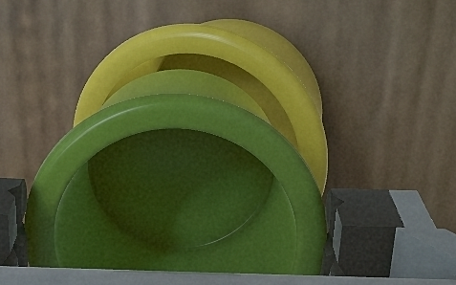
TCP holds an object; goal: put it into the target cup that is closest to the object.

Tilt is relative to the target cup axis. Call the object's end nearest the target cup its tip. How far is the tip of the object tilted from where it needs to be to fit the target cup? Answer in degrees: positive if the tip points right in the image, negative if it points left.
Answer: -15°
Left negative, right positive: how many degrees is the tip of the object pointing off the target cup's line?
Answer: -15°
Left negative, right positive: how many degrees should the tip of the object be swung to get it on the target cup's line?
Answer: 15°
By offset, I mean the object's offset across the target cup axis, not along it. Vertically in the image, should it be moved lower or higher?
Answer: Lower
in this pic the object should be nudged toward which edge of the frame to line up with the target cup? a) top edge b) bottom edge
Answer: b
